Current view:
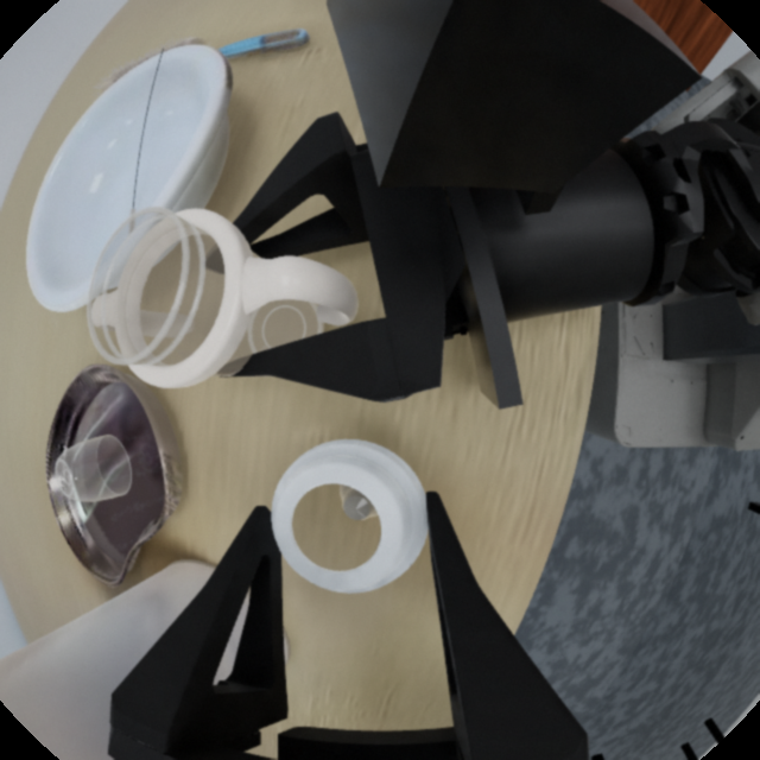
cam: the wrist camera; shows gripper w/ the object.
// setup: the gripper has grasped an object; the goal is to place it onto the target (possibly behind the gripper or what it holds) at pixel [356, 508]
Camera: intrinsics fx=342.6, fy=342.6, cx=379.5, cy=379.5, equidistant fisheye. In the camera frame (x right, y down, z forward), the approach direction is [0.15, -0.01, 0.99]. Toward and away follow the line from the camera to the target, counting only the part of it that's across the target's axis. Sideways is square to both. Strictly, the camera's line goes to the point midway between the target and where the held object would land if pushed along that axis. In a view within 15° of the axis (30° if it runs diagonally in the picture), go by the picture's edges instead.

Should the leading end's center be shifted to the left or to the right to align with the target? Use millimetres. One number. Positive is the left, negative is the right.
-0.4

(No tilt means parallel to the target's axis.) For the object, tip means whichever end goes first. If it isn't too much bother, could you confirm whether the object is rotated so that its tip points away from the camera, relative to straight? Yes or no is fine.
Yes

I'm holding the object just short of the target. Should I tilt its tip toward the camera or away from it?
Toward the camera.

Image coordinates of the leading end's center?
(350, 515)

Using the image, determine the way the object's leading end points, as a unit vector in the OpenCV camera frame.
[0.10, 0.23, 0.97]

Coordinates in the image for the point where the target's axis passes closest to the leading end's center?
(351, 516)

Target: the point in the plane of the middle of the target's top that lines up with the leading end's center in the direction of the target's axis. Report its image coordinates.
(355, 508)

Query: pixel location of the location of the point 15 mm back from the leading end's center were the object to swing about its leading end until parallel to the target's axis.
(338, 535)
